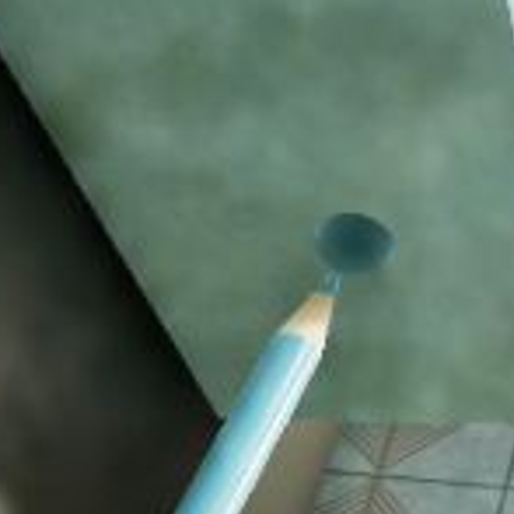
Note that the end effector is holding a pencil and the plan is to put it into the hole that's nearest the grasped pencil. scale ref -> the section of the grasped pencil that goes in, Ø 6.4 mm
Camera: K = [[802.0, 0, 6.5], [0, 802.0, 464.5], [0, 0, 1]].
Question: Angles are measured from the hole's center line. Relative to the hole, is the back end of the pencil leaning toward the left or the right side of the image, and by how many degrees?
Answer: Toward the left side, 2.1 degrees
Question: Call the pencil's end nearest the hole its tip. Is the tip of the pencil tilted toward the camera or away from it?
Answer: toward
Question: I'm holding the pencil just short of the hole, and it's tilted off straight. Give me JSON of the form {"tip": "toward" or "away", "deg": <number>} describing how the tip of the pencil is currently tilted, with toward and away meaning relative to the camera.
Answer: {"tip": "toward", "deg": 5.1}
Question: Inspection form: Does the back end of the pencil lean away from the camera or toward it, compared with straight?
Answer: The back end leans 5.1° away from the camera.
